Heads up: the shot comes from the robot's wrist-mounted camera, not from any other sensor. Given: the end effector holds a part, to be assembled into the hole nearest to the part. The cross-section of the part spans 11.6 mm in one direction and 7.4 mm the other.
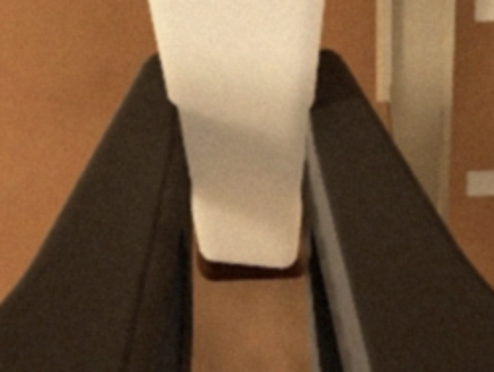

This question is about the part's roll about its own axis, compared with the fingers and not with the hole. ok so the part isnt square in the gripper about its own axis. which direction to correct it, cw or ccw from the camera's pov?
ccw
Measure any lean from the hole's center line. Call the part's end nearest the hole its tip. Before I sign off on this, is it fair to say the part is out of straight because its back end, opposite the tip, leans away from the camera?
No
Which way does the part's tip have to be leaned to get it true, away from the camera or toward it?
Toward
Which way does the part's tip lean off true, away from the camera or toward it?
Away
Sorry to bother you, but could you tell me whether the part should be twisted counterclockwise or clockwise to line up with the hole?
Counterclockwise
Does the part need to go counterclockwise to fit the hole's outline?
Yes
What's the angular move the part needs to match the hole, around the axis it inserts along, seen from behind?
8.0 degrees counterclockwise
